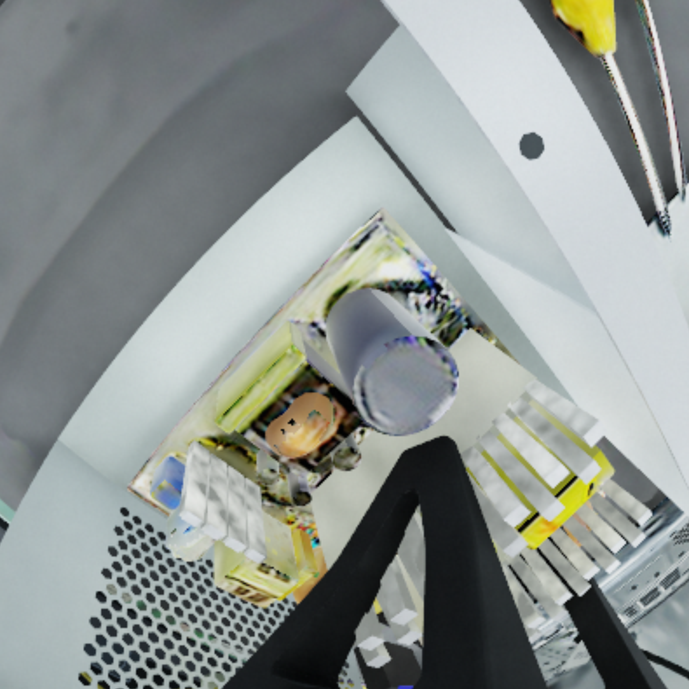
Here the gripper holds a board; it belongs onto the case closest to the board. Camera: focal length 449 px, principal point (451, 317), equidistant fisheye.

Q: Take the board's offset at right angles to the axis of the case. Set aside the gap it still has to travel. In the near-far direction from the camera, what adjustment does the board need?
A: Move it nearer the camera.
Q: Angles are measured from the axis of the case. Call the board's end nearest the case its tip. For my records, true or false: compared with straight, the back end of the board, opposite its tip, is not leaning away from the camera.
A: True
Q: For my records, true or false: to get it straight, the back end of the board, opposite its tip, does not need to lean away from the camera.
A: False
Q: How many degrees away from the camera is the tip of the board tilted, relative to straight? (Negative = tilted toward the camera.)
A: 1.9°
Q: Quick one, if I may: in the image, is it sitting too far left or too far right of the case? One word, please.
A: right
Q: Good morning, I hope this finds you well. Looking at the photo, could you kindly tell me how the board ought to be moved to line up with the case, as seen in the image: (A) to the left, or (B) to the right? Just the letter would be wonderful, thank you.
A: A
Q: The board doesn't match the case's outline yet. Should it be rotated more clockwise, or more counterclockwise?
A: It should be rotated more clockwise.
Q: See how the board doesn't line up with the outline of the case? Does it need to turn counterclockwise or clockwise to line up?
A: clockwise
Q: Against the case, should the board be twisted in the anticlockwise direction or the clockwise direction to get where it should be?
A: clockwise
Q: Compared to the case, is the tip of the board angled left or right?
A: Left.
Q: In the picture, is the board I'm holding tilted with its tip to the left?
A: Yes
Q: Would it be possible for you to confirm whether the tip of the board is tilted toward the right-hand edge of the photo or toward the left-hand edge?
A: It is tilted toward the left-hand edge.
